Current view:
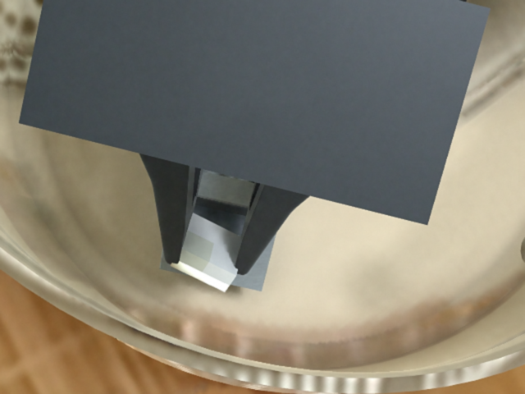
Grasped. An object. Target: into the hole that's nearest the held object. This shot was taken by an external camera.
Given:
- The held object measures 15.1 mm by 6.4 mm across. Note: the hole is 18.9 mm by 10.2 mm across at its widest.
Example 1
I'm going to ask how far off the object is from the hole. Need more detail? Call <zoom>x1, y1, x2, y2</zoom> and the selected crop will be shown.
<zoom>100, 90, 320, 310</zoom>
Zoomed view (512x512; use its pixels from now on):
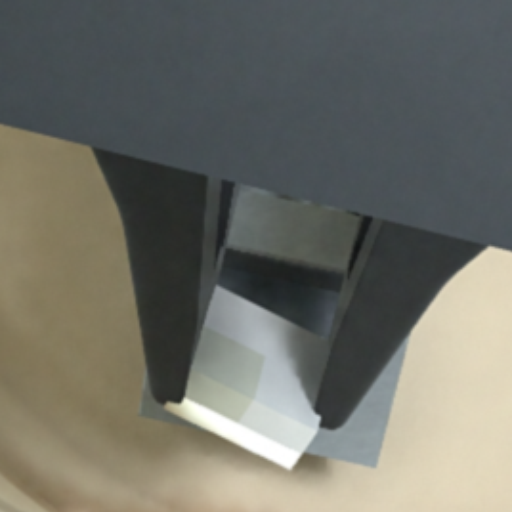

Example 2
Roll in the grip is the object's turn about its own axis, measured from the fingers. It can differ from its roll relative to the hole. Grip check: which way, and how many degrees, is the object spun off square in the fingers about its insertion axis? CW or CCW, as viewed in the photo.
CW 15.7°

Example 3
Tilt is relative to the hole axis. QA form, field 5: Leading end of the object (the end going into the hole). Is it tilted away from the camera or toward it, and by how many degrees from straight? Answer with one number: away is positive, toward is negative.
2.8°

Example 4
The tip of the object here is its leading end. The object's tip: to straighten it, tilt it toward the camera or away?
Toward, by 2.8°.

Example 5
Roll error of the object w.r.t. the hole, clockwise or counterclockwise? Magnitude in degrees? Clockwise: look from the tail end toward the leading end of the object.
Clockwise, 17.5 deg

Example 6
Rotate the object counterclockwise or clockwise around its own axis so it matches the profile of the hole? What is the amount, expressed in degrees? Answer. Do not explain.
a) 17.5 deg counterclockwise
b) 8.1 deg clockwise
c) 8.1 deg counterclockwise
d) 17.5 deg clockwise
a

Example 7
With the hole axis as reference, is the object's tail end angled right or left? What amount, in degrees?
0.0 deg

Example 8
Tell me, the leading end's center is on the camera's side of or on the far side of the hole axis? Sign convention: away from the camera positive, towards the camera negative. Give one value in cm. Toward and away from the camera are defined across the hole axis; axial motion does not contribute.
-0.81

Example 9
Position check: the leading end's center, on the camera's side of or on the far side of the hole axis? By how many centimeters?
Camera's side, 0.81 cm

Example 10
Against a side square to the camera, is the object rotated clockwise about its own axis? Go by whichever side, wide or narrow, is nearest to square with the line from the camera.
Yes

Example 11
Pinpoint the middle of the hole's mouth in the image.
(282, 294)

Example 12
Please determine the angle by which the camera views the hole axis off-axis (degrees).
39.2 deg

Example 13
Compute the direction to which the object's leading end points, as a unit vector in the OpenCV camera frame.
[0.11, -0.56, 0.82]

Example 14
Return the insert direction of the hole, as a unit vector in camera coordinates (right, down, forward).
[0.12, -0.60, 0.79]

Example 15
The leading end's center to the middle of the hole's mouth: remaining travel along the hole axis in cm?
1.75 cm

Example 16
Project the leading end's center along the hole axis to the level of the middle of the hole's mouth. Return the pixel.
(287, 240)

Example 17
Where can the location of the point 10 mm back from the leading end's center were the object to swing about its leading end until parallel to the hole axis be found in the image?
(247, 393)
